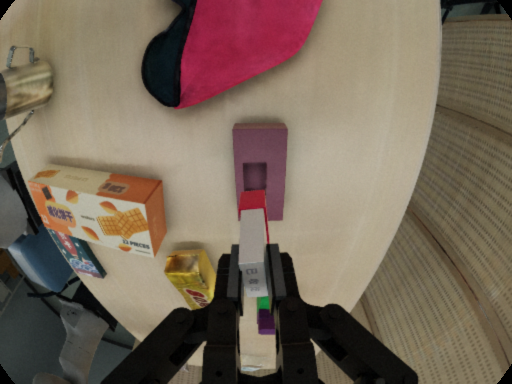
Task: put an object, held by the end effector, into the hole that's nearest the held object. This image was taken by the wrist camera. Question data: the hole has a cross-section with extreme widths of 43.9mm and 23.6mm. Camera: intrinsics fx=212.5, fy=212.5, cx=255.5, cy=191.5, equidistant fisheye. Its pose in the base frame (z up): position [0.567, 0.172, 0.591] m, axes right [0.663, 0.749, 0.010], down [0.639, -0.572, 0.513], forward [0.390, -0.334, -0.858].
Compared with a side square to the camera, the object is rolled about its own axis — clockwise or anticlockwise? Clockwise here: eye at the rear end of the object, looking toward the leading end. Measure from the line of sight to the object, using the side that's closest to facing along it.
anticlockwise
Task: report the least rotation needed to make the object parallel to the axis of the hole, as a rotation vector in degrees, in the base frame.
[0, 1, 0]
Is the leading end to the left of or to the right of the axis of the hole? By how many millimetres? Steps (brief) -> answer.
Leading end at (255, 211), hole at (255, 182)
Gap along the axis ≈ 61.4 mm
Pushed straight in, it lands at (254, 175)
Its miss has a component of 0.0 px to the left
Scale that way ≈ 0.98 px/mm
Offset = 0.0 / 0.98 = 0.0 mm
So: 0.0 mm
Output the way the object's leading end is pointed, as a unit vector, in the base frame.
[0.01, 0.01, -1.00]
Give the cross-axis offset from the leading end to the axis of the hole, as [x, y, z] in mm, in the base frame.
[5.4, -4.7, 0.0]
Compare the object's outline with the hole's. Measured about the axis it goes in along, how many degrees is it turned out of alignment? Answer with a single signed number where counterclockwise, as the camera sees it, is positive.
+6 degrees
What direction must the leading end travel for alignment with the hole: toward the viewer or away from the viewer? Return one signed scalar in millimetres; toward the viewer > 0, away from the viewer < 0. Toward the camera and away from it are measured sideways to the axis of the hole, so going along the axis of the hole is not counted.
-7.1
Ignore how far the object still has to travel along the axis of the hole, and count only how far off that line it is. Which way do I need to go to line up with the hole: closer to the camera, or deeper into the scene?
Deeper into the scene.
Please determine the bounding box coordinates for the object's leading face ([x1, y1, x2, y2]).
[240, 189, 268, 231]
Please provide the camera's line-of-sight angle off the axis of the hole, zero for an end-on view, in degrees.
28°
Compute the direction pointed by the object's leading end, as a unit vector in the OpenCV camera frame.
[0.00, -0.51, 0.86]
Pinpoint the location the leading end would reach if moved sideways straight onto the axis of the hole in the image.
(255, 219)
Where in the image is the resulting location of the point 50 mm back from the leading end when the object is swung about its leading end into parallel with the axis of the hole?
(255, 261)
